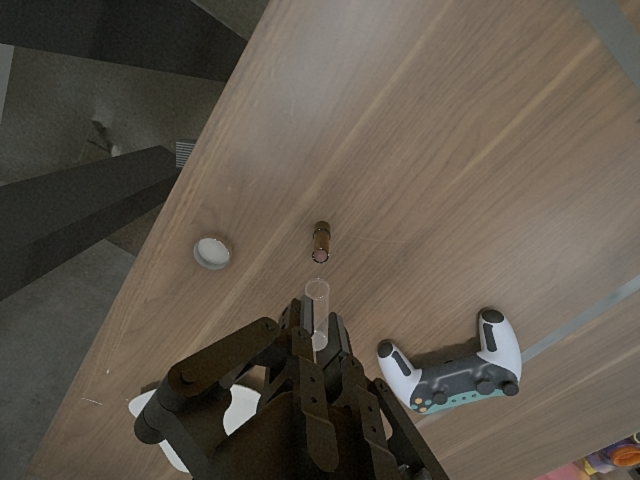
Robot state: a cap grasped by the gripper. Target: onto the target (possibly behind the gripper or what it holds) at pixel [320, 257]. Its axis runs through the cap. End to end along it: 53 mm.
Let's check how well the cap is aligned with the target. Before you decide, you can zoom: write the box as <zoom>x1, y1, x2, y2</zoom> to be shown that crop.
<zoom>250, 230, 350, 330</zoom>
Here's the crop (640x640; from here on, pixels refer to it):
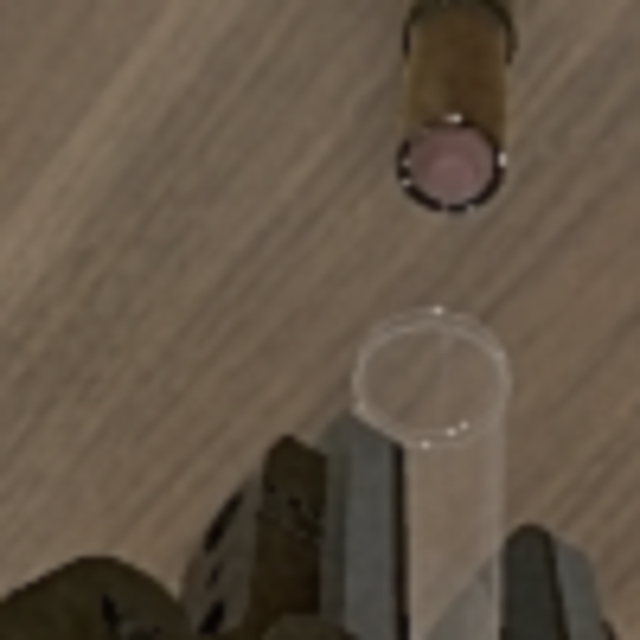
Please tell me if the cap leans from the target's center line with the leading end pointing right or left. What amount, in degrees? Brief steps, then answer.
Leading end at (432, 372)
30 mm back along its center line: (418, 545)
If it were straight, that would be at (420, 544)
The difference has a component of 2.1 px left
At about 9.66 px/mm, that's 2.1 / 9.66 = 0.2 mm
Its back end leans asin(0.2 / 30) = 0° that way
Answer: 0°
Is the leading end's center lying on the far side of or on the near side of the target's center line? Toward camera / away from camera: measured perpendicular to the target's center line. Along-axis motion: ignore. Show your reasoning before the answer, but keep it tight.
Leading end at (432, 372), target at (449, 178)
Gap along the axis ≈ 33.8 mm
Pushed straight on, it lands at (443, 223)
Its miss has a component of 44.8 px to the far side
Scale that way ≈ 6.41 px/mm
Offset = 44.8 / 6.41 = 7.0 mm
Answer: far side
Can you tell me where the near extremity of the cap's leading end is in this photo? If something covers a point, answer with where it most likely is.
(437, 308)
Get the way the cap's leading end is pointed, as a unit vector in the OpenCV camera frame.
[0.04, -0.45, 0.89]
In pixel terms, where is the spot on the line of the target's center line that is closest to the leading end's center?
(440, 323)
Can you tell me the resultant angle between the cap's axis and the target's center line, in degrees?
0°
